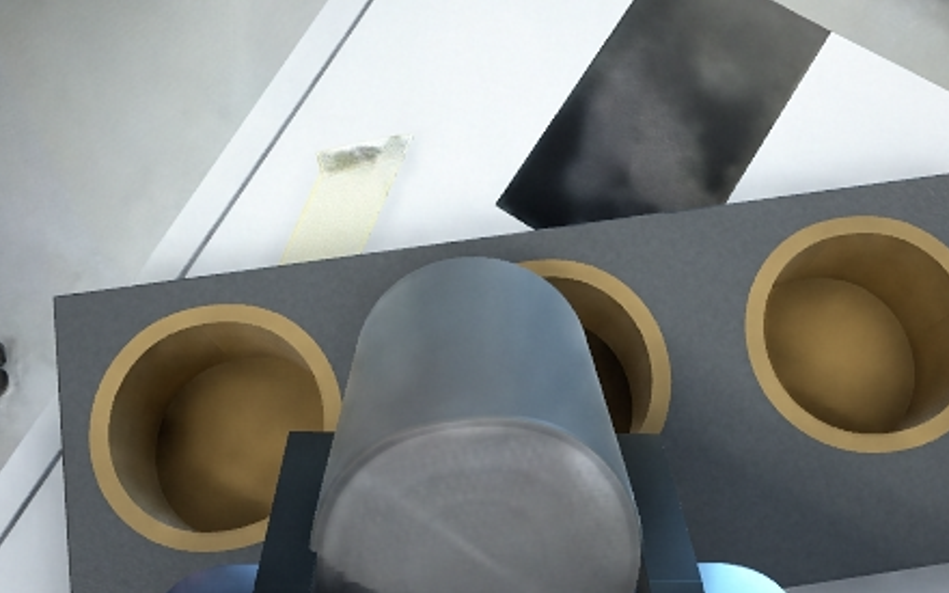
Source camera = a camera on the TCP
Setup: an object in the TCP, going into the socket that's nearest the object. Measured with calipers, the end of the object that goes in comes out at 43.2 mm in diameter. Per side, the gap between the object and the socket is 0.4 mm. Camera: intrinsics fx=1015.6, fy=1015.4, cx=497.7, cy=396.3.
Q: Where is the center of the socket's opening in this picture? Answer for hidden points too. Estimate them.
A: (546, 376)

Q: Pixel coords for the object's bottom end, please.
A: (472, 365)

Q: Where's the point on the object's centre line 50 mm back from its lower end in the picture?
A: (476, 515)

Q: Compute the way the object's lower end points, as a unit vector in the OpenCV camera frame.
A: [-0.03, -0.45, 0.89]

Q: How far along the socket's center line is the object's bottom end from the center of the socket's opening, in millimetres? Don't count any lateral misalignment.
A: Can't tell exactly from nearly end-on: about 16 to 38 mm. A look from the side would help.

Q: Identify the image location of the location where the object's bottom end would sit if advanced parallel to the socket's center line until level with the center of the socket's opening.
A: (474, 392)

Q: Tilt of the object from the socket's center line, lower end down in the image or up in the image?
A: up

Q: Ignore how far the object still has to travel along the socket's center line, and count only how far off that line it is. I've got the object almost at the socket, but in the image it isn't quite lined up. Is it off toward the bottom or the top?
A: bottom

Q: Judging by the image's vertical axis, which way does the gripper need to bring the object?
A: Up
